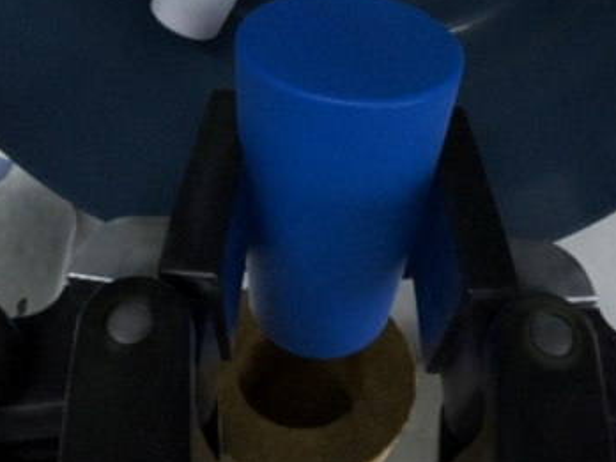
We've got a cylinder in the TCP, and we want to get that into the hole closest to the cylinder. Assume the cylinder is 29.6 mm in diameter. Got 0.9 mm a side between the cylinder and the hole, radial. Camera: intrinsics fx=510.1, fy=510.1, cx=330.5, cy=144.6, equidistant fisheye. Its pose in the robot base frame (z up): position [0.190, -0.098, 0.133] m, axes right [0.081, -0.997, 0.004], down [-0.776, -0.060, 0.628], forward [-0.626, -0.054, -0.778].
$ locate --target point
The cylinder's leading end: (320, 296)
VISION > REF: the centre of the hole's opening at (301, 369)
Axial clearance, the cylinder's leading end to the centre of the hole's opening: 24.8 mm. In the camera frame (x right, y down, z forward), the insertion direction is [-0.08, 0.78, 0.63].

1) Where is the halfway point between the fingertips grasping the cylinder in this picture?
(333, 144)

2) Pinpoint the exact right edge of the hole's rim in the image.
(366, 374)

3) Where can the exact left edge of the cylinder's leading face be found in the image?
(250, 288)

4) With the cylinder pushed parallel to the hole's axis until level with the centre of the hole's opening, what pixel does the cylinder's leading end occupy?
(314, 351)

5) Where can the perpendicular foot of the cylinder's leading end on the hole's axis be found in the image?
(305, 316)

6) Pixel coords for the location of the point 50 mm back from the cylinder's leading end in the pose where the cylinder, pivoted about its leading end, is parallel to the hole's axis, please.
(343, 94)

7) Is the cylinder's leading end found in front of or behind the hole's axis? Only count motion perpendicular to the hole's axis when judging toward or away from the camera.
behind

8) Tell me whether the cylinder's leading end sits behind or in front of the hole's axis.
behind

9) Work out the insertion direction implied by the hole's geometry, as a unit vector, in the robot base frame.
[-1.00, 0.00, 0.00]

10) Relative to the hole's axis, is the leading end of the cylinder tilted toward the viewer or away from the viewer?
away

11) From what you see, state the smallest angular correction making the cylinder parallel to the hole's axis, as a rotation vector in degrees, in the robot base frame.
[0, 2, 0]
